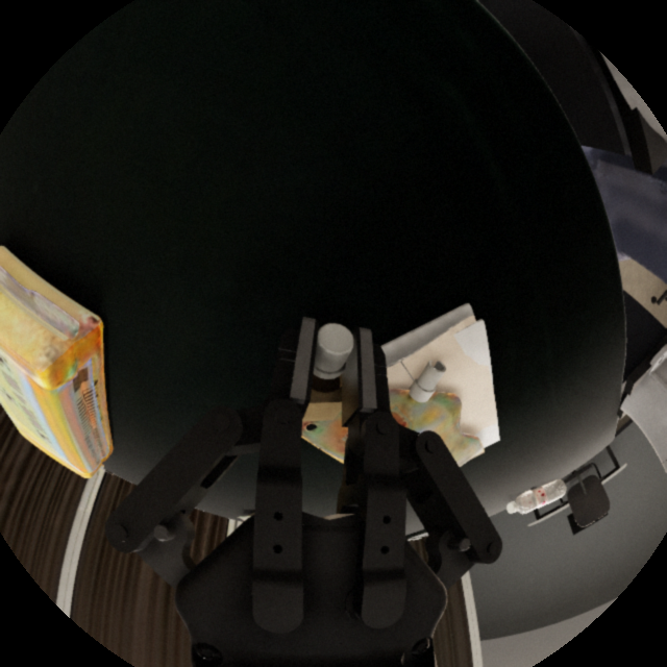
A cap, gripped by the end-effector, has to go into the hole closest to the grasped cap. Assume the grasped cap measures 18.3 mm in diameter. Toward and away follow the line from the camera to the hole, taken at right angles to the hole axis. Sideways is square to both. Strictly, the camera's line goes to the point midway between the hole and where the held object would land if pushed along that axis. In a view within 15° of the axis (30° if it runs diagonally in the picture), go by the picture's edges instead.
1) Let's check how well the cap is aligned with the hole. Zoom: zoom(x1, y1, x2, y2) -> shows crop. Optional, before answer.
zoom(260, 300, 370, 410)
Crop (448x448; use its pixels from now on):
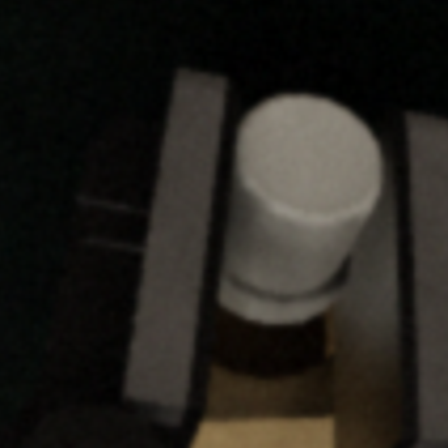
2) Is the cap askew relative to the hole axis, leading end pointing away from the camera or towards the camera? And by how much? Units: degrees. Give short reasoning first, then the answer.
If it were straight, the cap would be seen about 33° from end-on
It's seen about 32° from end-on
Its rear end leans 33 - 32 = 1° towards the camera, so its leading end points away from the camera
=> Away, 1°
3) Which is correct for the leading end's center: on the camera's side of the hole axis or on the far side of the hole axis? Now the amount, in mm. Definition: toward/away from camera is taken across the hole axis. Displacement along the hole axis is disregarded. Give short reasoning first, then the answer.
Leading end at [269, 250], hole at [258, 288]
Gap along the axis ≈ 3.6 mm
Pushed straight in, it lands at [262, 266]
Its miss has a component of 21.6 px away from the camera
Scale that way ≈ 7.57 px/mm
Offset = 21.6 / 7.57 = 2.9 mm
=> Far side, 2.9 mm
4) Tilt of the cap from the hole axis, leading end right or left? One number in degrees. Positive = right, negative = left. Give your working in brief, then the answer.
Leading end at [269, 250]
10 mm back along its center line: [290, 202]
If it were straight, that would be at [292, 201]
The difference has a component of 1.7 px left
At about 9.71 px/mm, that's 1.7 / 9.71 = 0.2 mm
Its rear end leans asin(0.2 / 10) = 1° that way, so its leading end points right
=> 1
